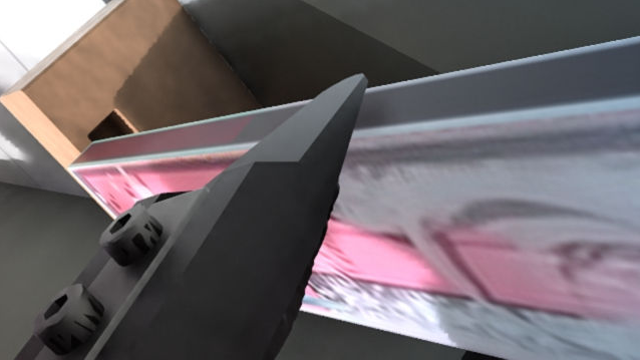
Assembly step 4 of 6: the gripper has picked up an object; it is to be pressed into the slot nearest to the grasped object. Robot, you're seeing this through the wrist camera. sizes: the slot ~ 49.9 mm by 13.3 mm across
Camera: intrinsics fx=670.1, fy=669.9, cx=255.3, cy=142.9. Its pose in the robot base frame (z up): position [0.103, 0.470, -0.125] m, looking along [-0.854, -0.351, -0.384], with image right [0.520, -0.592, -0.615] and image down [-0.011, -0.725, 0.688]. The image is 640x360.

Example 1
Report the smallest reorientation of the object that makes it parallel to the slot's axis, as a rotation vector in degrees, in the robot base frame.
[0, -4, -1]

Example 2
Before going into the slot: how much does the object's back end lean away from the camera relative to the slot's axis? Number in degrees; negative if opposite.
1.5

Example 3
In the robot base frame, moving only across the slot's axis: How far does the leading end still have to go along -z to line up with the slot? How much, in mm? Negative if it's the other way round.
13.0

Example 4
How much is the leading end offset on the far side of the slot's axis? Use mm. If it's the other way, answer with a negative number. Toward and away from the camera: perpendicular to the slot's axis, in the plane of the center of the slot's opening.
-7.2

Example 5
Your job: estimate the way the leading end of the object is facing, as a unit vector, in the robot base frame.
[-1.00, -0.01, 0.06]

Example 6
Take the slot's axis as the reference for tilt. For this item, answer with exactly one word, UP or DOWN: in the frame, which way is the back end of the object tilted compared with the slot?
UP
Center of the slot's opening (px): (154,180)
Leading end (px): (135,212)
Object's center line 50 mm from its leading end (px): (219,217)
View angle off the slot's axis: 22.9°
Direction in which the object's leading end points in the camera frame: [-0.55, 0.06, 0.83]
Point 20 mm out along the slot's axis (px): (181,182)
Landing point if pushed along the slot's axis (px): (127,211)
